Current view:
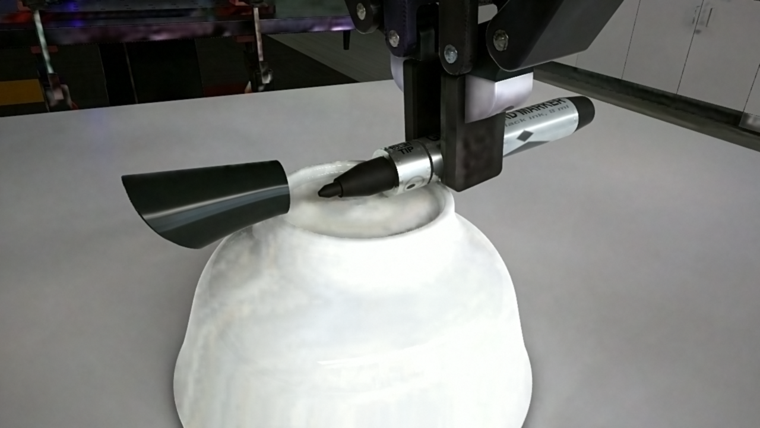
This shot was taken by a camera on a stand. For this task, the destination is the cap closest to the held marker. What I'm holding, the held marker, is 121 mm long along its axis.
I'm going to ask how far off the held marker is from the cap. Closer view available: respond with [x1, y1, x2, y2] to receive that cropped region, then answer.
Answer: [230, 80, 420, 270]
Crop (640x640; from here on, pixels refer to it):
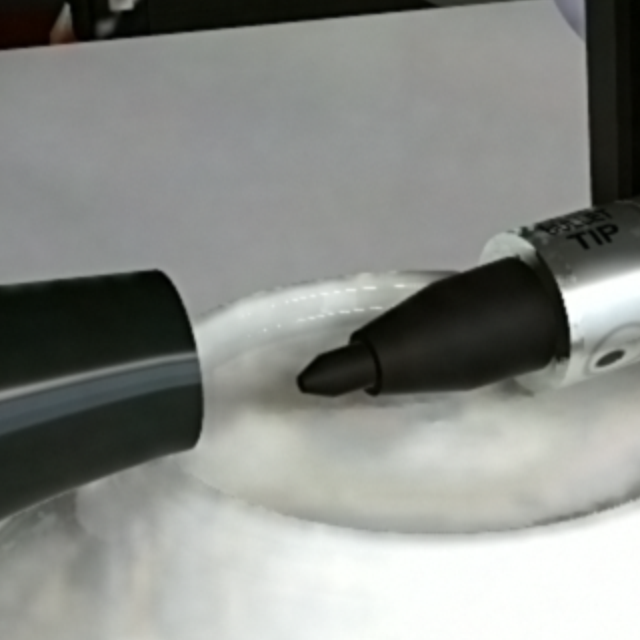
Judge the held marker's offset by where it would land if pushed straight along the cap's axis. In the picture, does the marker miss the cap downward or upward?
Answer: It misses downward in the picture.
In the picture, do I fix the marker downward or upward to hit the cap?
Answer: Fix it upward in the picture.
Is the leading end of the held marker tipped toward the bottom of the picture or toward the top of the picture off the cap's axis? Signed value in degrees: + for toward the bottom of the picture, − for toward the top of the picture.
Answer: 6
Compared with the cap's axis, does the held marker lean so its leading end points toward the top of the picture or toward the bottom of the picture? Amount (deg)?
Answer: 6° down
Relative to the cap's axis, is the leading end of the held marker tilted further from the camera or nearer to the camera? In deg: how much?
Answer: 3° nearer
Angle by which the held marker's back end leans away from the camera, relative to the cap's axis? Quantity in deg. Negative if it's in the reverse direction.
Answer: 3
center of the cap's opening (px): (170, 360)
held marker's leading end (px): (297, 385)
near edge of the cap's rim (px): (194, 355)
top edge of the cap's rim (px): (155, 281)
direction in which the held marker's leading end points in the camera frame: [-0.83, 0.30, -0.48]
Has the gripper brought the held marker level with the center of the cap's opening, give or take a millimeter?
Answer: no
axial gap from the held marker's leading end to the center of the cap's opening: 10.6 mm
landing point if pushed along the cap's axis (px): (181, 407)
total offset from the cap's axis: 4.1 mm
